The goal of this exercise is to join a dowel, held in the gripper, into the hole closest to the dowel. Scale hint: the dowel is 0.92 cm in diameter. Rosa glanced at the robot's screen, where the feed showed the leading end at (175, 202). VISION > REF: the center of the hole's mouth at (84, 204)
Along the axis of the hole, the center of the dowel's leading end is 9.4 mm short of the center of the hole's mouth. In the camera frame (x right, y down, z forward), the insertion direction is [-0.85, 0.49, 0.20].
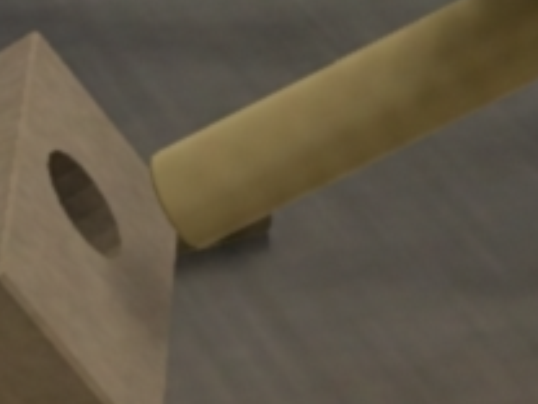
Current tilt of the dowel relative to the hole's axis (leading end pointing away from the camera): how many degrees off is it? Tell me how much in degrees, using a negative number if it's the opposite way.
0
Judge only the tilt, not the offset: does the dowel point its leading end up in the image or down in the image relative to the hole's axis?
Up
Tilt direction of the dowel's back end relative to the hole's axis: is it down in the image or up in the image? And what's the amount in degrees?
4° down
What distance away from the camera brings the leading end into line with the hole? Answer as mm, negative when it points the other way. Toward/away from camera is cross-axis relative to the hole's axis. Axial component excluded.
5.8
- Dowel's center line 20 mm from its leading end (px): (371, 104)
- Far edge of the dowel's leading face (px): (189, 193)
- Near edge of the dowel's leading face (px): (161, 211)
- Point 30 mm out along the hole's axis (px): (361, 39)
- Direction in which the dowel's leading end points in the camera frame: [-0.88, 0.43, 0.19]
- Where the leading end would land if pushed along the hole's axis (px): (88, 253)
